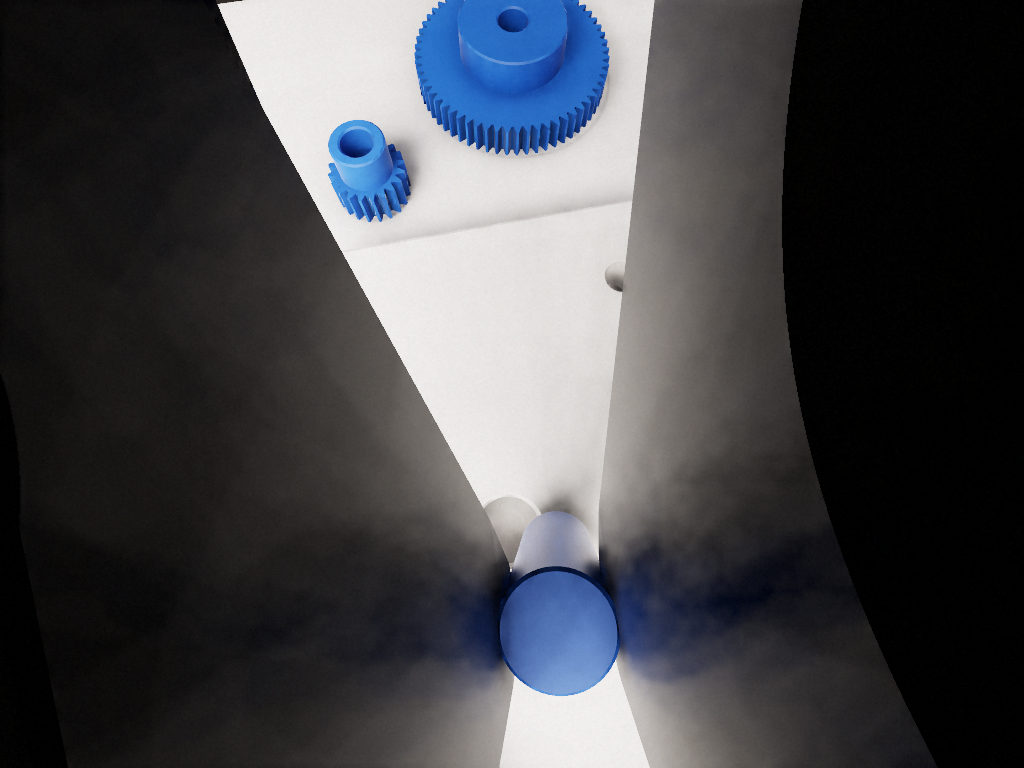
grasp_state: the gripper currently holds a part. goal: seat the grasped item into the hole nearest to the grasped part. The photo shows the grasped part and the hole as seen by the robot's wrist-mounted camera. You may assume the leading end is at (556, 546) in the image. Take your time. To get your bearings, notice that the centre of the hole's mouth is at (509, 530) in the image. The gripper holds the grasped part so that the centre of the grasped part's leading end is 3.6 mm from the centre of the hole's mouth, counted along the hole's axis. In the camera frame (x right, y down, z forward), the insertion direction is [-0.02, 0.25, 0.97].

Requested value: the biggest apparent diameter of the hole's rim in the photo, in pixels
74
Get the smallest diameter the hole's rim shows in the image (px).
71
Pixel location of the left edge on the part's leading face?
(521, 546)
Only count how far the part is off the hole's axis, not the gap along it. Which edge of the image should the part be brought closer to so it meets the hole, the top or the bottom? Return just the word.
top
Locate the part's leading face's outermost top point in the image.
(555, 510)
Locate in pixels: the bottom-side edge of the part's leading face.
(557, 583)
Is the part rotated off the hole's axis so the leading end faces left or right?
Right
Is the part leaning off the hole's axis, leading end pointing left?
No
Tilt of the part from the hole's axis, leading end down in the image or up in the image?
Up
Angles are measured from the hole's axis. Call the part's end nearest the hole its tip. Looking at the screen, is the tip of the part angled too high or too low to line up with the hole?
Too high
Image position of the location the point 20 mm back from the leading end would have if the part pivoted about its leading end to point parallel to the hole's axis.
(567, 553)
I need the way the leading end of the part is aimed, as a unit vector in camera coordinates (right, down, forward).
[0.08, 0.10, 0.99]
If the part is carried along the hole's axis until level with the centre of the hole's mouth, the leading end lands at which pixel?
(554, 546)
